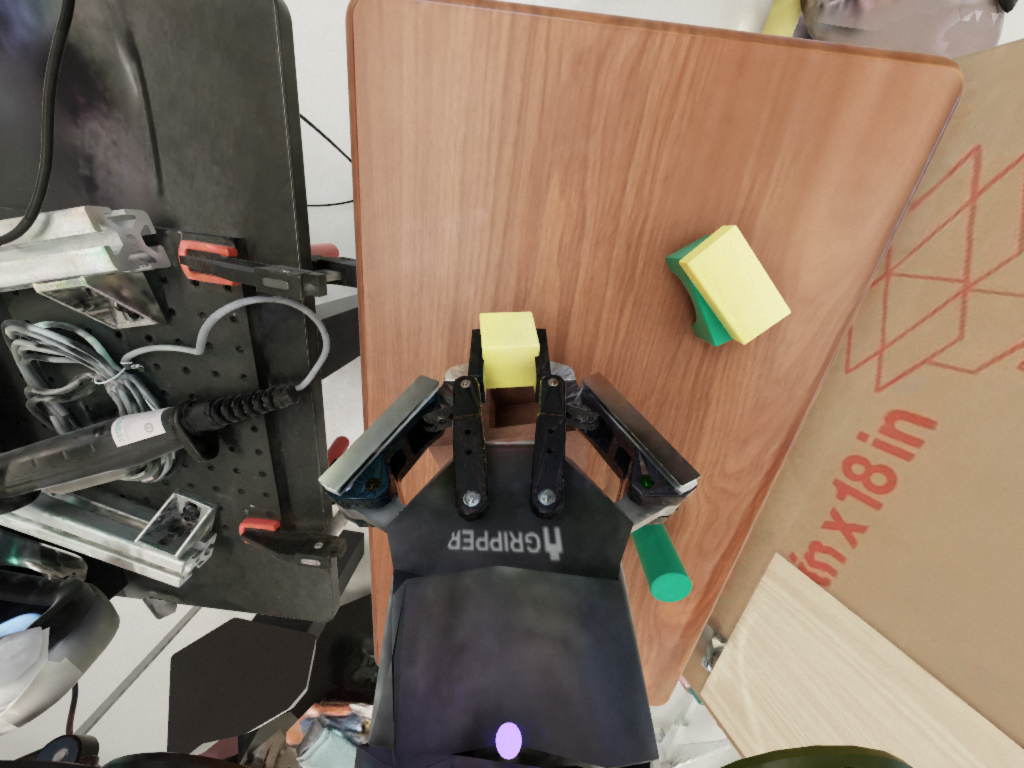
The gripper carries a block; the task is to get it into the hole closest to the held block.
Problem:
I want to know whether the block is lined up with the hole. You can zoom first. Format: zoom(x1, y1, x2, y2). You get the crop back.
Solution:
zoom(440, 300, 590, 450)
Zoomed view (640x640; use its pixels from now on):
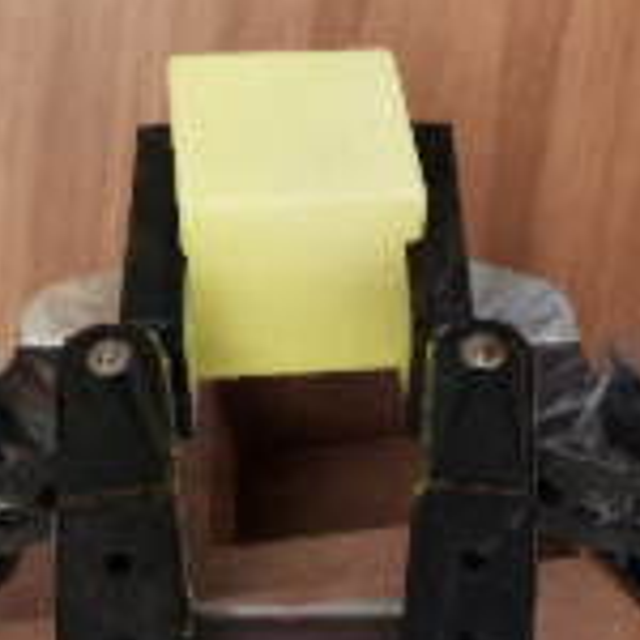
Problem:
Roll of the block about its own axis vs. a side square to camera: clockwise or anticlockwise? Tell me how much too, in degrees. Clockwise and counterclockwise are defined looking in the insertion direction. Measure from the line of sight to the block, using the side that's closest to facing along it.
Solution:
6 degrees anticlockwise
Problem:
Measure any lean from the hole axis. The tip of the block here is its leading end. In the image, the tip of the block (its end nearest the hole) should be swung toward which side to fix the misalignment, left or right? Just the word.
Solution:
right
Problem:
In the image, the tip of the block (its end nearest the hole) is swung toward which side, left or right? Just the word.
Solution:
left
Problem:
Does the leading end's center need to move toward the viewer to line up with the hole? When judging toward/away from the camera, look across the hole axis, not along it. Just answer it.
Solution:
yes
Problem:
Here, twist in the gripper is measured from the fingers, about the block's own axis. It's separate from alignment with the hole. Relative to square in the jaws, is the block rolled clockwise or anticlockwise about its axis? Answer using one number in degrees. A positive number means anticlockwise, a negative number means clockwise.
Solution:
+5
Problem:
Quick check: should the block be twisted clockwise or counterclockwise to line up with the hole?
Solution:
clockwise
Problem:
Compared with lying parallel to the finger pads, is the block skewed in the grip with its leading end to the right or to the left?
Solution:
left
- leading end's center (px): (291, 296)
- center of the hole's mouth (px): (319, 446)
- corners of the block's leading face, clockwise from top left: (179, 226), (382, 218), (413, 371), (188, 382)
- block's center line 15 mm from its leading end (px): (293, 210)
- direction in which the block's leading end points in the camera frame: [-0.03, 0.69, 0.72]
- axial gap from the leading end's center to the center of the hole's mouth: 22.4 mm
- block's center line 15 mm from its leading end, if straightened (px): (270, 208)
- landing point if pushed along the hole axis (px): (318, 410)
